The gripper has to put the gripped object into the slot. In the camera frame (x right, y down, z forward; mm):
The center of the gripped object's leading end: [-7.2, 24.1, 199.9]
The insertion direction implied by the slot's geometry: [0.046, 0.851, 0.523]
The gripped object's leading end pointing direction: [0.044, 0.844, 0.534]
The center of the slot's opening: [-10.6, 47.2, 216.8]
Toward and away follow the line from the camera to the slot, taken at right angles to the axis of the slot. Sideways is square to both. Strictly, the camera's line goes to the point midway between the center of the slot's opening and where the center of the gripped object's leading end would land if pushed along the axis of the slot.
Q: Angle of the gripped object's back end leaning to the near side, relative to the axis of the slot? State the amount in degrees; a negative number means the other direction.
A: 0.8
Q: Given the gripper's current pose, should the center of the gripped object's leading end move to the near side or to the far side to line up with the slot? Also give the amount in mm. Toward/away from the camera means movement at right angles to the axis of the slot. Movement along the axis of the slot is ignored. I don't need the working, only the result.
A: 2.8 mm to the far side
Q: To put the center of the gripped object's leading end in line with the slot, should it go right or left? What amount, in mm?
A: 4.4 mm left
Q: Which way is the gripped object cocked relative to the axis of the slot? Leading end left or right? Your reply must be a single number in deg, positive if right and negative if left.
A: 0.0
